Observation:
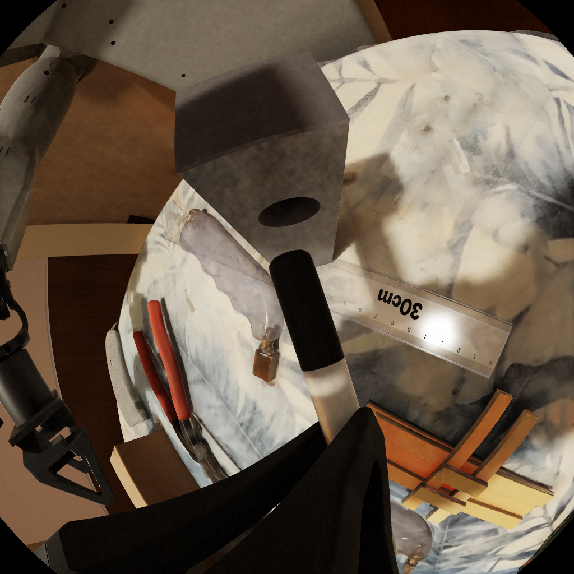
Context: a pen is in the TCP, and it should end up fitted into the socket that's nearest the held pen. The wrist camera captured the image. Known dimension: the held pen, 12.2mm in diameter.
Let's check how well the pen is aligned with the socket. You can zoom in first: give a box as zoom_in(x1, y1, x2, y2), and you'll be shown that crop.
zoom_in(130, 140, 410, 420)
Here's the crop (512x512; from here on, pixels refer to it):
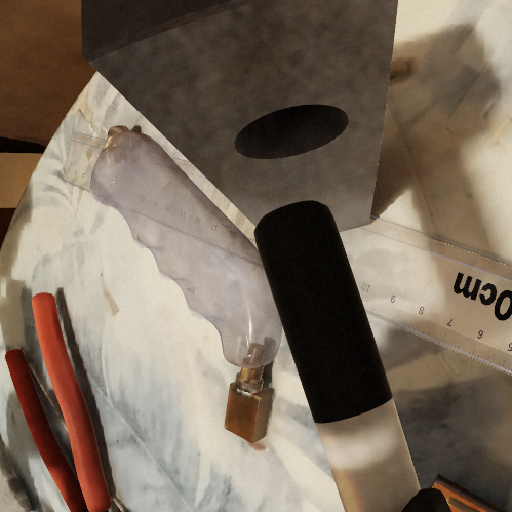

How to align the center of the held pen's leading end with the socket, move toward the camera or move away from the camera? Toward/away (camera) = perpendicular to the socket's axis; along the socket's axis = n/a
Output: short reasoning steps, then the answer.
Leading end at (289, 213), socket at (292, 134)
Gap along the axis ≈ 11.5 mm
Pushed straight in, it lands at (272, 145)
Its miss has a component of 6.0 px away from the camera
Scale that way ≈ 2.59 px/mm
Offset = 6.0 / 2.59 = 2.3 mm
Answer: toward
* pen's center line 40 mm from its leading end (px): (372, 466)
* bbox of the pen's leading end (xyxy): [251, 196, 326, 228]
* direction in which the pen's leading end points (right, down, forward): [-0.31, -0.94, 0.15]
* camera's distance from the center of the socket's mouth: 7.2 cm
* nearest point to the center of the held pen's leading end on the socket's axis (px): (310, 204)
